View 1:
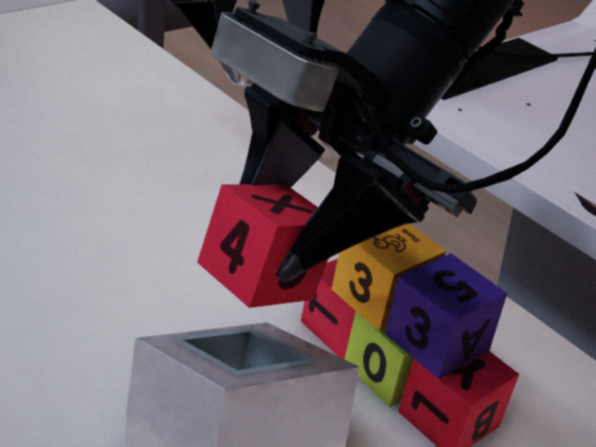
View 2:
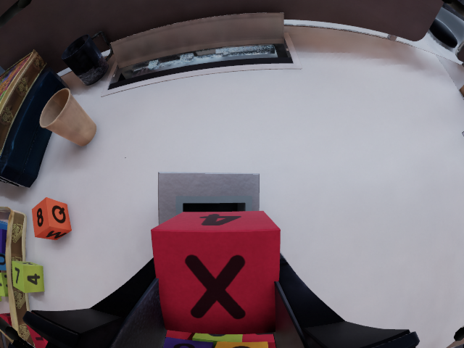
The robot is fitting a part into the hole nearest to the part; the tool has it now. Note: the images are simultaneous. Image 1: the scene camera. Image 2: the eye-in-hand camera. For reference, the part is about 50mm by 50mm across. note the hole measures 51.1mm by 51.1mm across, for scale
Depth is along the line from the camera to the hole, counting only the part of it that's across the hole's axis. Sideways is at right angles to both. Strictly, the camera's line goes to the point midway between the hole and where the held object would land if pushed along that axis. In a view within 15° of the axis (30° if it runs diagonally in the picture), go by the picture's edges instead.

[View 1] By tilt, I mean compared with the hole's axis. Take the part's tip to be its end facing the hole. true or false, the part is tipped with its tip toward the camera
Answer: false

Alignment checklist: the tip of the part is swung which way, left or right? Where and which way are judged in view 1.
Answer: left

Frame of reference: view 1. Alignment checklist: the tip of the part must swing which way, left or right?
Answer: right

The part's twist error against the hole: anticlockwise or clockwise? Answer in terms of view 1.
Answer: The twist error is anticlockwise.
